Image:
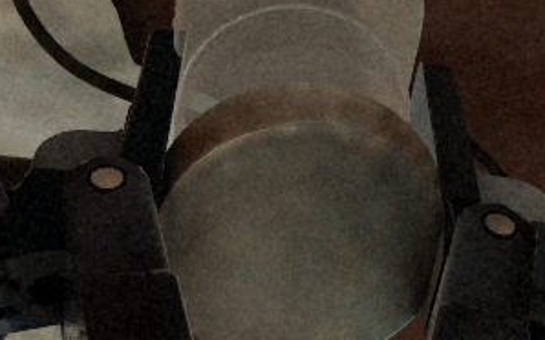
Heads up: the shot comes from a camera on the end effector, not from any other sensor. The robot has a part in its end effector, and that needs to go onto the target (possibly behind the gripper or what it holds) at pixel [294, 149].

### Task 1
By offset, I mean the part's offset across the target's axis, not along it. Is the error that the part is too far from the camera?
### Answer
Yes
